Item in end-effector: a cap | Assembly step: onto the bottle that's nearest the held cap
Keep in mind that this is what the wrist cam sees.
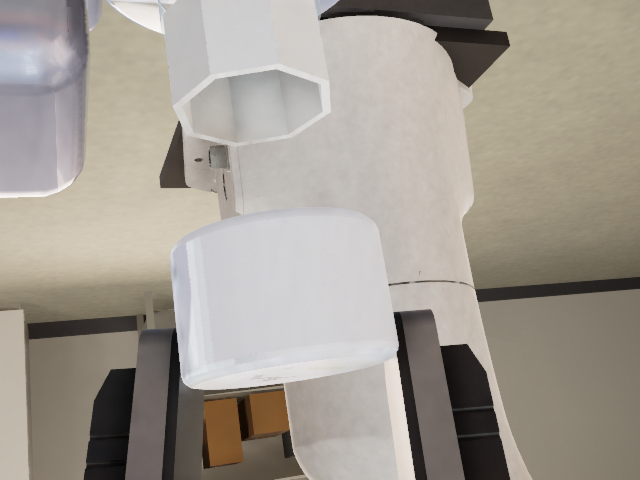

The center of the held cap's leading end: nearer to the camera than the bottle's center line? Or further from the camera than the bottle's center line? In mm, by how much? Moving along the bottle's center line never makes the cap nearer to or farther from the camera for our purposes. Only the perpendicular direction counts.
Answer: 0.2 mm nearer
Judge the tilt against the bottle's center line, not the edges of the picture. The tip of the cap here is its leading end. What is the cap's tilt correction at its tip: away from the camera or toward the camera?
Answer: The tip needs 3° away from the camera.
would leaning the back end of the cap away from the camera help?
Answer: no
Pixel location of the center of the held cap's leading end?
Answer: [274, 238]
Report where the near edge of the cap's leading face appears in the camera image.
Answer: [269, 206]
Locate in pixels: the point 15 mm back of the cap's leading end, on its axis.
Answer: [287, 331]
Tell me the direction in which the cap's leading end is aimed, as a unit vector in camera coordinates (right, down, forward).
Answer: [-0.15, -0.95, 0.26]
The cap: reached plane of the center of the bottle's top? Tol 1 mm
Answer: No
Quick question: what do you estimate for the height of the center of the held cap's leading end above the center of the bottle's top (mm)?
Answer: 23.1
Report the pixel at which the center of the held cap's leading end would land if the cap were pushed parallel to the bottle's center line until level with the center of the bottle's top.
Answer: [255, 109]
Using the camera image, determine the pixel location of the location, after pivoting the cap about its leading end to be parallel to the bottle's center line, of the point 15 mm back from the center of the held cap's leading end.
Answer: [287, 330]
